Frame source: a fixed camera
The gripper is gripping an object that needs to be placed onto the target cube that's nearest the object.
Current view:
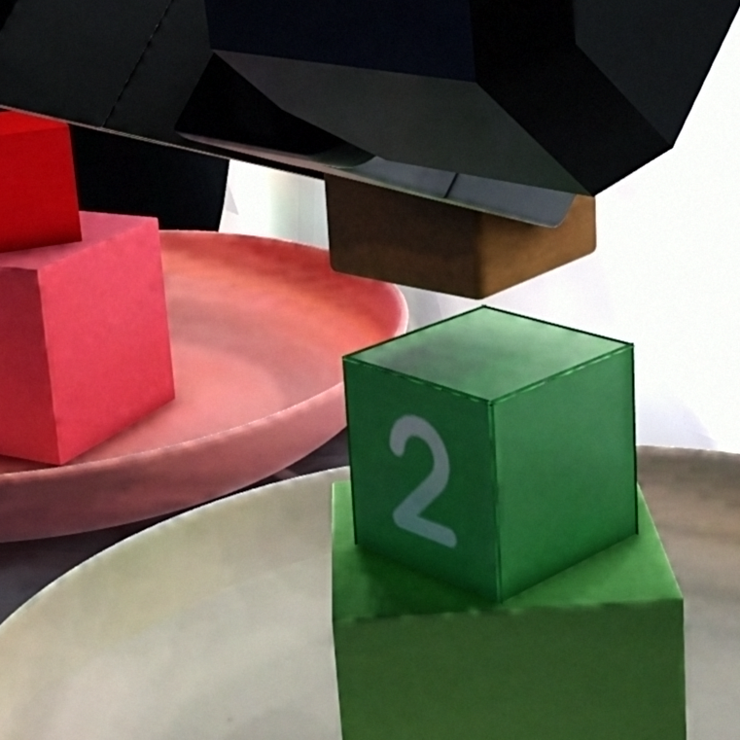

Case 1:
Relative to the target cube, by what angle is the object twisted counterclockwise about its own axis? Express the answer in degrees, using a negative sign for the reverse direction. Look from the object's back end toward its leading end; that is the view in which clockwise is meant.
6

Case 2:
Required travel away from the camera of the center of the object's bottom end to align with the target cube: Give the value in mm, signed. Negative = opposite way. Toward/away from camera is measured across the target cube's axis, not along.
-8.5

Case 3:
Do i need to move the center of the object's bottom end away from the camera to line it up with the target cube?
No

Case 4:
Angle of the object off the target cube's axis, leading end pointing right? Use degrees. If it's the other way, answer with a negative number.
0

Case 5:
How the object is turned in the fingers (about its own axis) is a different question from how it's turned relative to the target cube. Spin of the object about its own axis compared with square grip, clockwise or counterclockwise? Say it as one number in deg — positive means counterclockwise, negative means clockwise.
5

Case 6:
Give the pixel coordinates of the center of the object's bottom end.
(464, 263)

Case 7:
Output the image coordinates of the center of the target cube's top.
(487, 351)

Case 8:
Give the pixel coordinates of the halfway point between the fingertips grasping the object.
(469, 185)

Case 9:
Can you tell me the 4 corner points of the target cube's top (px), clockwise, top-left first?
(337, 358), (484, 306), (638, 344), (490, 405)

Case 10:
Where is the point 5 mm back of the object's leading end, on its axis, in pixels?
(462, 231)

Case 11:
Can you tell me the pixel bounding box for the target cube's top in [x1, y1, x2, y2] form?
[337, 306, 638, 405]

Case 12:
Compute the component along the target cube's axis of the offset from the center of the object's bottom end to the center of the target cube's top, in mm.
11.1 mm

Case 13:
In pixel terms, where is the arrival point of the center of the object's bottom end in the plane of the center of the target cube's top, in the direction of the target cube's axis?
(467, 334)

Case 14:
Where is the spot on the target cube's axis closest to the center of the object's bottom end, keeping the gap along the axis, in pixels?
(483, 279)
